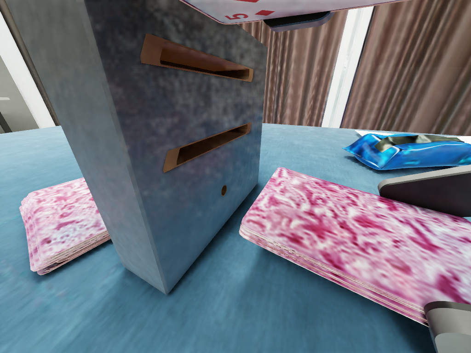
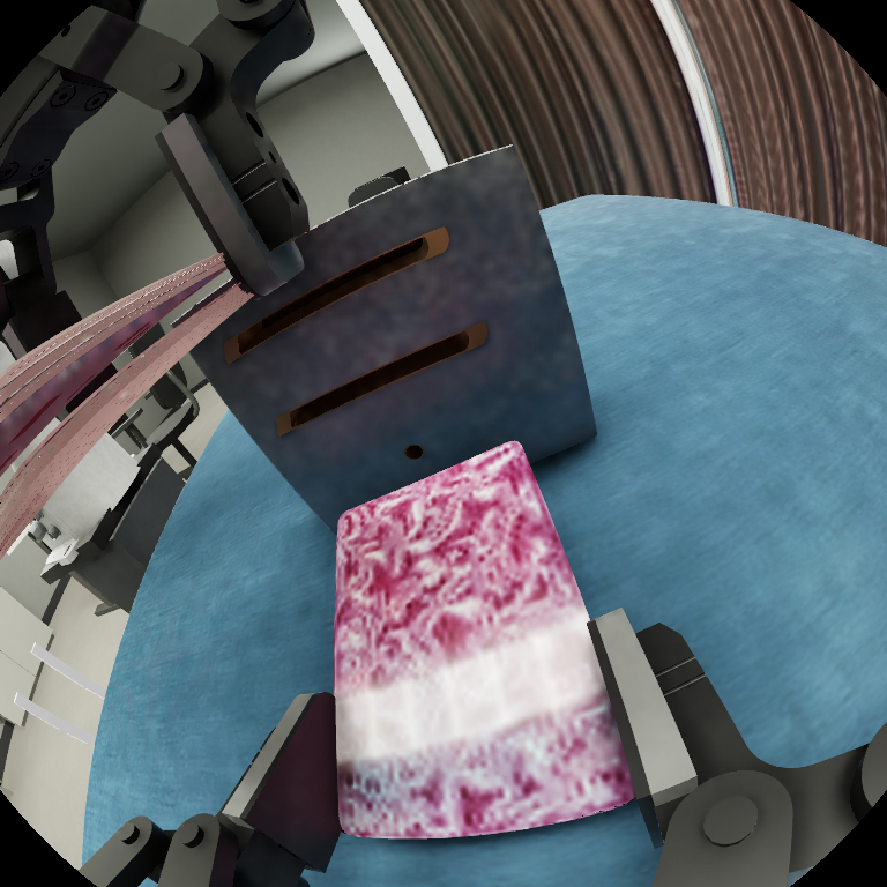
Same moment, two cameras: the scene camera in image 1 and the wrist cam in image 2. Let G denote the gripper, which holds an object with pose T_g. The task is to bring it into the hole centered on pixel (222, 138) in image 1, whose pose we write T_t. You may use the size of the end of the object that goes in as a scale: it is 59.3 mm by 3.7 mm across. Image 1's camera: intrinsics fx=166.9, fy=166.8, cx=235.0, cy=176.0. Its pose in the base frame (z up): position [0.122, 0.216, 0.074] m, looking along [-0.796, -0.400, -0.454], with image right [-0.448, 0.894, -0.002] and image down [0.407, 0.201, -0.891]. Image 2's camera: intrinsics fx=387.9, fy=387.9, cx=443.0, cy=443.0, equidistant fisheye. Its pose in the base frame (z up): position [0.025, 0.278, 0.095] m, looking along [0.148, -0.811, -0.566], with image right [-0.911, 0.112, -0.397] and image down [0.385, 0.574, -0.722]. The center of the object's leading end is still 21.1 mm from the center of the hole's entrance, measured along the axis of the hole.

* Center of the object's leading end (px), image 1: (262, 191)
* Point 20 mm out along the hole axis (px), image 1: (262, 143)
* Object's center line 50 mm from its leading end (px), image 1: (381, 231)
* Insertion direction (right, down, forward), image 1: [-0.89, -0.20, 0.40]
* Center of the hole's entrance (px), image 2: (372, 381)
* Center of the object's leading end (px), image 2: (421, 483)
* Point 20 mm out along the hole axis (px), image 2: (368, 416)
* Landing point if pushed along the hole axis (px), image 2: (417, 440)
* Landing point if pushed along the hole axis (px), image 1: (226, 182)
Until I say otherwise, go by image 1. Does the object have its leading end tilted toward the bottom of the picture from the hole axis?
No
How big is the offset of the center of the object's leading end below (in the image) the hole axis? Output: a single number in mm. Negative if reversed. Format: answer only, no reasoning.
21.6
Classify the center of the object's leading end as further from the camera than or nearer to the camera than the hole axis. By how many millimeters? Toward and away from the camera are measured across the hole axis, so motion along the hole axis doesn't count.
Further, 13.0 mm
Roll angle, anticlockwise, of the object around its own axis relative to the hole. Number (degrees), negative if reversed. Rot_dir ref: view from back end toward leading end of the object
3
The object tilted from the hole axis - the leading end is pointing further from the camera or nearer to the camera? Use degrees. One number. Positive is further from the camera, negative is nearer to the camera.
-1
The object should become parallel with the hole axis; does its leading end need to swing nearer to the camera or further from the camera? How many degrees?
Further, 1°
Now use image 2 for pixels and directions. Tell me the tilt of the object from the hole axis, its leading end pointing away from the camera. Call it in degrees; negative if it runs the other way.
-5
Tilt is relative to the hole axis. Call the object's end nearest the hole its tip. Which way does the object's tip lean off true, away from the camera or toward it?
Toward
